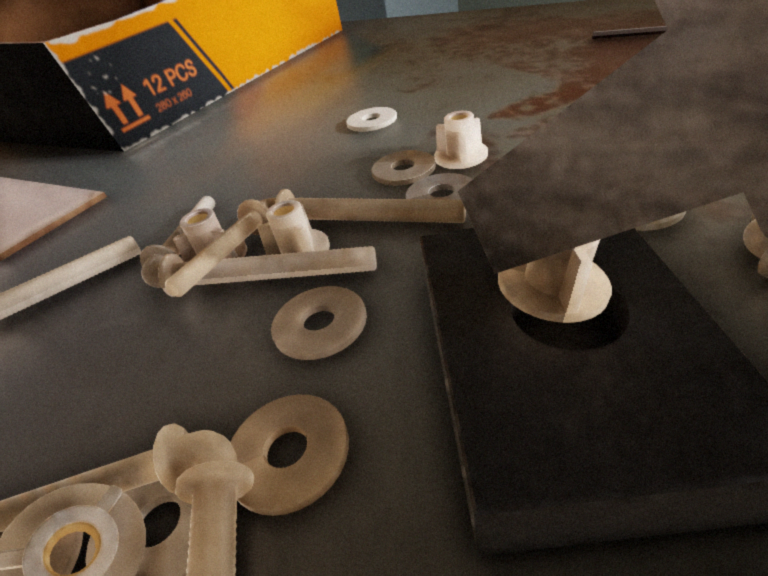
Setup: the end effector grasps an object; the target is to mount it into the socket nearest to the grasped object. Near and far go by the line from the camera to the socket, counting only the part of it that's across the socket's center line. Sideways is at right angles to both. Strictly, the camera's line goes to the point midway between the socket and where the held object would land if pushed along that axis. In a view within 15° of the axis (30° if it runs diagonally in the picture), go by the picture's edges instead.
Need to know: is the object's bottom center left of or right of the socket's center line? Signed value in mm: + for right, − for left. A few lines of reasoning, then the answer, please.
Bottom at [551, 285], socket at [567, 308]
Gap along the axis ≈ 4.1 mm
Pushed straight in, it lands at [550, 299]
Its miss has a component of 18.5 px left
Scale that way ≈ 4.73 px/mm
Offset = 18.5 / 4.73 = 3.9 mm
Answer: -3.9
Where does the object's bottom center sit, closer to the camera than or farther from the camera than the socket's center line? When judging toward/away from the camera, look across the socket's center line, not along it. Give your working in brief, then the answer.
Bottom at [551, 285], socket at [567, 308]
Gap along the axis ≈ 4.1 mm
Pushed straight in, it lands at [550, 299]
Its miss has a component of 7.0 px farther from the camera
Scale that way ≈ 3.02 px/mm
Offset = 7.0 / 3.02 = 2.3 mm
Answer: farther
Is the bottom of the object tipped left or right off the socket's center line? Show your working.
Bottom at [551, 285]
10 mm back along its center line: [562, 249]
If it were straight, that would be at [555, 250]
The difference has a component of 6.9 px right
At about 5.09 px/mm, that's 6.9 / 5.09 = 1.4 mm
Its back end leans asin(1.4 / 10) = 8° that way, so its bottom points left
Answer: left
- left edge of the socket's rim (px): [511, 301]
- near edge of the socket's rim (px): [563, 349]
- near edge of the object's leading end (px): [547, 321]
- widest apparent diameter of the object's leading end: 113 px
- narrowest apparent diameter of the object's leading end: 66 px
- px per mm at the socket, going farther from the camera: 3.1
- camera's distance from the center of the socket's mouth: 10.9 cm
